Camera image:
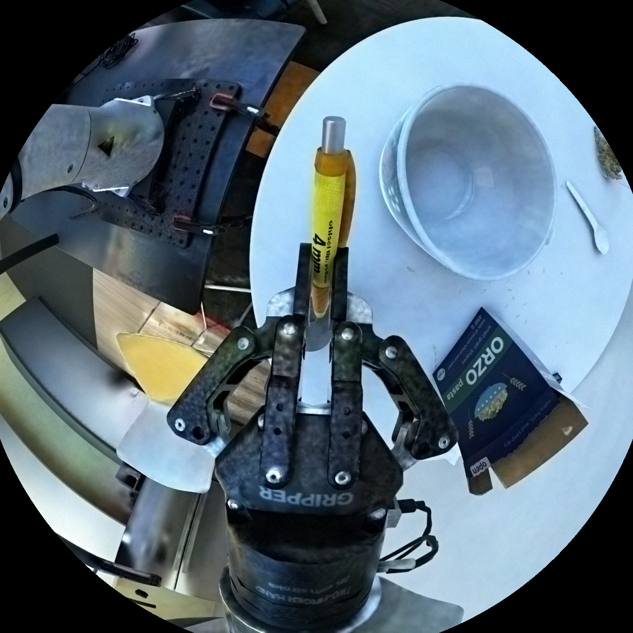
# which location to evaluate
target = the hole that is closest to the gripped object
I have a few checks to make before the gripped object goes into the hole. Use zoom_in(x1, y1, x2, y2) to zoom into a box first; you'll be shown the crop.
zoom_in(280, 250, 380, 350)
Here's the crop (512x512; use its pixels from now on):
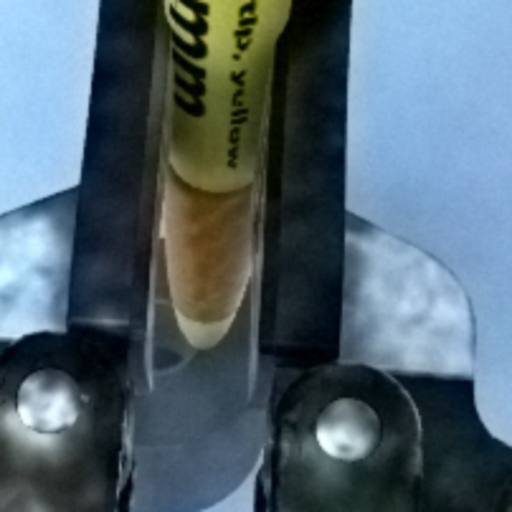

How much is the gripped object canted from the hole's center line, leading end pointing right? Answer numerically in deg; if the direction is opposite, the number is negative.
-0.4

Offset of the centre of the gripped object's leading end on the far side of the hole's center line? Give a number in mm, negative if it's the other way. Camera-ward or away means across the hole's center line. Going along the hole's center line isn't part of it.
-0.4

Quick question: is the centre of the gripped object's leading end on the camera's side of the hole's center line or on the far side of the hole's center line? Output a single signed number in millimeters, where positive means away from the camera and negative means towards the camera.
-0.4

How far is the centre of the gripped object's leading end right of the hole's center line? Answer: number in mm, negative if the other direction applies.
7.2

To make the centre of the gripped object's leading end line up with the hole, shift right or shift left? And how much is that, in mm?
7.2 mm left

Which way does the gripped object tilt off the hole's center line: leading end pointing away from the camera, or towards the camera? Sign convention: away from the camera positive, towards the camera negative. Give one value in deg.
7.8

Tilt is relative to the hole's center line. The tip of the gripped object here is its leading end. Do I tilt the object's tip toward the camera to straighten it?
Yes.

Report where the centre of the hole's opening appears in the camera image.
(154, 336)

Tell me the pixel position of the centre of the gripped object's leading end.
(203, 334)

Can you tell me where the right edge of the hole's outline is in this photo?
(194, 336)

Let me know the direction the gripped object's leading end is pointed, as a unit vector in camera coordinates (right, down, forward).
[-0.02, 0.40, 0.92]

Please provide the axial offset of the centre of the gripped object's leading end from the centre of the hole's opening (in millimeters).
1.4

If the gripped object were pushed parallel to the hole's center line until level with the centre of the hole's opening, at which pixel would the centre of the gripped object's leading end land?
(202, 339)
